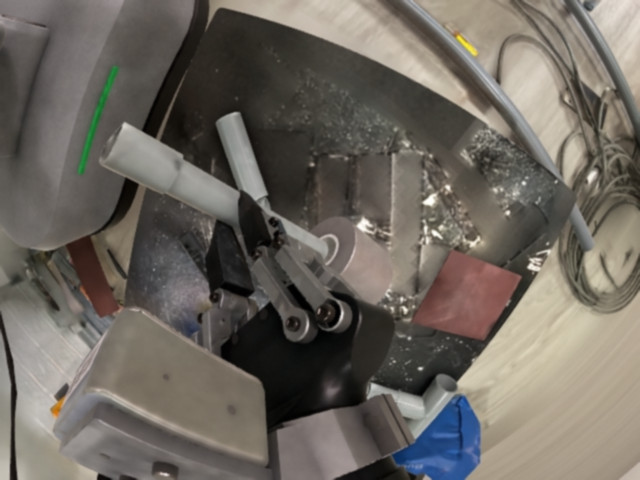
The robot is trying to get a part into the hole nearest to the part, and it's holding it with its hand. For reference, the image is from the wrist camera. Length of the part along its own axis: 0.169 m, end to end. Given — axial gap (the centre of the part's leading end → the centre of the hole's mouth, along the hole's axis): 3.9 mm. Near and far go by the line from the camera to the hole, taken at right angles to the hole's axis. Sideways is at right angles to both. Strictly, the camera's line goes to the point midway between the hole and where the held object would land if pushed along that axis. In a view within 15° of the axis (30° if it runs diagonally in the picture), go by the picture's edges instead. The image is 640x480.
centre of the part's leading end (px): (317,252)
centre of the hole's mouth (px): (322,251)
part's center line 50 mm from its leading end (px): (271,229)
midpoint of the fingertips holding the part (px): (232,203)
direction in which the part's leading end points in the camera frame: [0.61, 0.35, 0.72]
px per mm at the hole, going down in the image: 1.3
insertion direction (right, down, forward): [0.66, 0.46, 0.59]
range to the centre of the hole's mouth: 24.5 cm
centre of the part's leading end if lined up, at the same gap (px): (319,249)
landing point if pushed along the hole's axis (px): (320,254)

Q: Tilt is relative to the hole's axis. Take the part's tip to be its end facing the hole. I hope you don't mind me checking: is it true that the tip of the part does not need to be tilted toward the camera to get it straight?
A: No

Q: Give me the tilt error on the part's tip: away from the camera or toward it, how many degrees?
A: Away from the camera, 9°

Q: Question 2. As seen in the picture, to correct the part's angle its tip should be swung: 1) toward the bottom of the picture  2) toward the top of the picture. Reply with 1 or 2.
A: 1

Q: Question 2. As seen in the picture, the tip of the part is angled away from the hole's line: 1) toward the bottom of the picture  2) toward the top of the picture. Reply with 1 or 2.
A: 2
